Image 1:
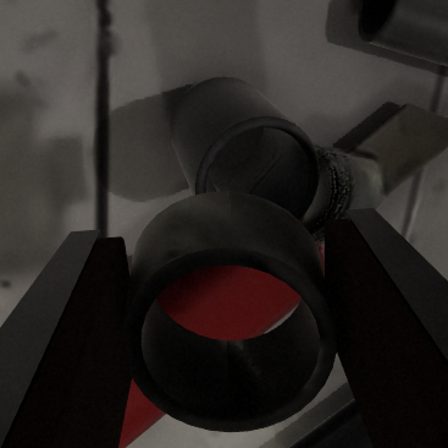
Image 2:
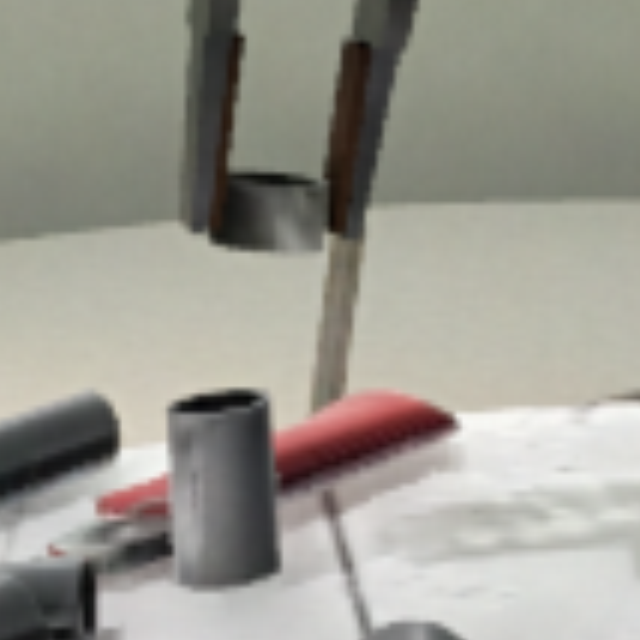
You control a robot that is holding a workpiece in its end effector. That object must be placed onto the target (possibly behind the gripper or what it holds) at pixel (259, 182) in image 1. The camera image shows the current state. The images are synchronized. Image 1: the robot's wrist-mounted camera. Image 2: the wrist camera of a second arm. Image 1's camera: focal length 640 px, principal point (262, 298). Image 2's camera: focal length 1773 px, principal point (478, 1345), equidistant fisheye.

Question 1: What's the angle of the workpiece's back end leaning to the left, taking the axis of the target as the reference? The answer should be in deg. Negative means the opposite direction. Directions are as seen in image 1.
10
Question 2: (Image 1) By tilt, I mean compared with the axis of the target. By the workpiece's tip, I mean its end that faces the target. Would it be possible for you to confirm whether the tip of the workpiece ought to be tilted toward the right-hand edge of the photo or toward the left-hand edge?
It ought to be tilted toward the left-hand edge.
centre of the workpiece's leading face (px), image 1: (228, 274)
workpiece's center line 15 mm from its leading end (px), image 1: (232, 332)
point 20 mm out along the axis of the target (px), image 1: (289, 220)
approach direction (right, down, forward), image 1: [-0.26, -0.47, 0.85]
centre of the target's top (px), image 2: (218, 401)
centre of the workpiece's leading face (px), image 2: (265, 247)
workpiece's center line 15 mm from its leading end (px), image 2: (272, 186)
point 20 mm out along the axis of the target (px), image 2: (211, 322)
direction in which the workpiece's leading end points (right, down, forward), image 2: [-0.14, 0.75, 0.65]
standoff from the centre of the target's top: 36.7 mm
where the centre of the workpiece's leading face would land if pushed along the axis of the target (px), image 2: (277, 393)
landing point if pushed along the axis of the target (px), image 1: (187, 189)
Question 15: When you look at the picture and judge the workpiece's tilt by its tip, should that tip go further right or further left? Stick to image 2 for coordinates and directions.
The tip should go further right.
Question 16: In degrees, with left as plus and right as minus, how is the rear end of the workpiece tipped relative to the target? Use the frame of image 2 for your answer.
-10°
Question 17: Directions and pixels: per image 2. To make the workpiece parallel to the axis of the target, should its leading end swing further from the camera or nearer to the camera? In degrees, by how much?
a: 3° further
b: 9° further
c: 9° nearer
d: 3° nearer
a
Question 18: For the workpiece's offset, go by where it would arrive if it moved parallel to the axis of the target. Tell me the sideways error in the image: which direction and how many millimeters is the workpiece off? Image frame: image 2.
Right, 13.9 mm
